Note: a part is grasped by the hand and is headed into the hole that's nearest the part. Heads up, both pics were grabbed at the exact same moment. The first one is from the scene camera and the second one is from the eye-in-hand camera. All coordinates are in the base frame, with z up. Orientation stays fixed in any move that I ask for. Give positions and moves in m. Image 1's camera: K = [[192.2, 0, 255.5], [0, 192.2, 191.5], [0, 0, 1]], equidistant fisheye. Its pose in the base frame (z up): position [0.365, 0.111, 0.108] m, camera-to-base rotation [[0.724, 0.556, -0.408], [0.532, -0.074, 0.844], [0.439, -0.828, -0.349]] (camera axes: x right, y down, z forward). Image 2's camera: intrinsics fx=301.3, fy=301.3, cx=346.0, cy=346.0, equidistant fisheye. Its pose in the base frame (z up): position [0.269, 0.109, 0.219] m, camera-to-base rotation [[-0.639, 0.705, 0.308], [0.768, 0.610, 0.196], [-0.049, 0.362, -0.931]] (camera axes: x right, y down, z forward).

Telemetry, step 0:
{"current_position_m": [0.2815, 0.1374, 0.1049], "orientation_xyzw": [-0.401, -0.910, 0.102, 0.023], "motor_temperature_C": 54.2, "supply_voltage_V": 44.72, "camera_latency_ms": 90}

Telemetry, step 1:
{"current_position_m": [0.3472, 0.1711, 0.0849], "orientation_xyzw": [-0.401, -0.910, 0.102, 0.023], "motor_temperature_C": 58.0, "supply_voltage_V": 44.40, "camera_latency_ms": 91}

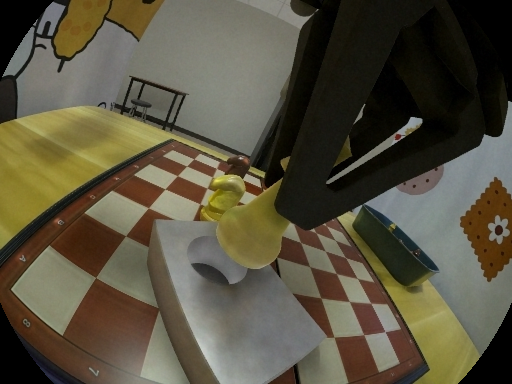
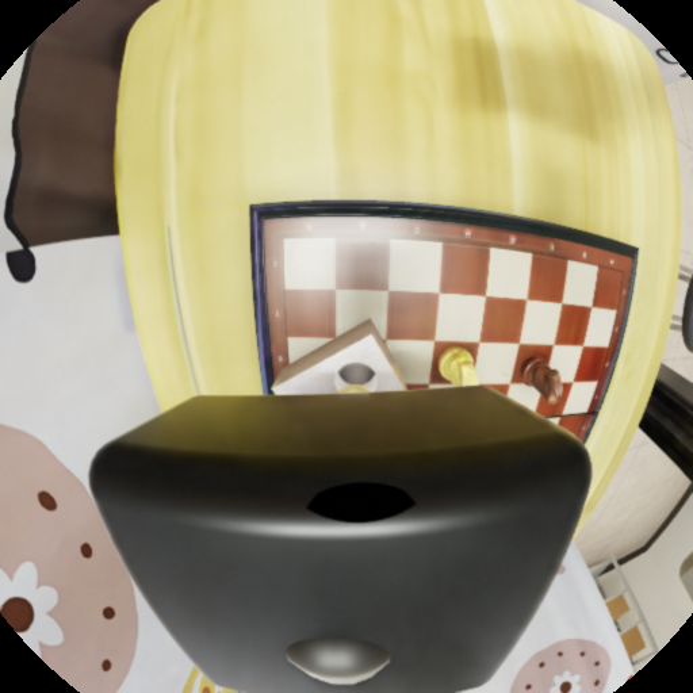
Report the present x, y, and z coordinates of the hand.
[0.3472, 0.1711, 0.0849]
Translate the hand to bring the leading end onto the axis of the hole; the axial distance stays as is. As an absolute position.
[0.3425, 0.1674, 0.0849]
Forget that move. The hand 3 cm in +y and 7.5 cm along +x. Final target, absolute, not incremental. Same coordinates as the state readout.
[0.4222, 0.2011, 0.0849]
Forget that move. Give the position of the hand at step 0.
[0.2815, 0.1374, 0.1049]
